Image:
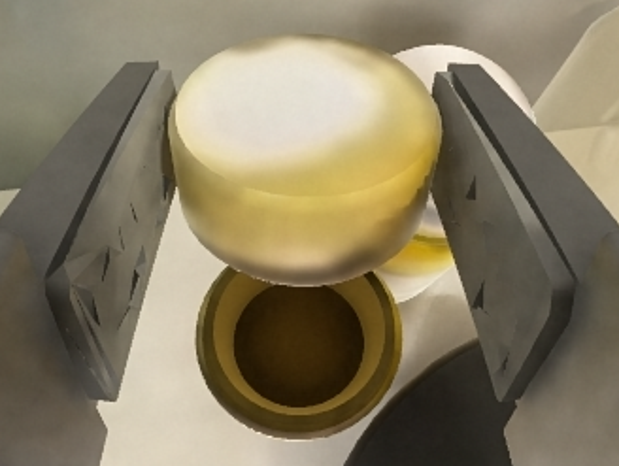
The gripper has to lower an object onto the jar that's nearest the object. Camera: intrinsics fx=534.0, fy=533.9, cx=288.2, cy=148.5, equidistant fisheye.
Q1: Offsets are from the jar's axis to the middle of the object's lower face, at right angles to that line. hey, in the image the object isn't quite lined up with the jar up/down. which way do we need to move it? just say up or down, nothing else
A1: down
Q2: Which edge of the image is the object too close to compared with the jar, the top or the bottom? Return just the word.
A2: top
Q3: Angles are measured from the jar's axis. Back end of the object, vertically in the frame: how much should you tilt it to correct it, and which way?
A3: 22°, down
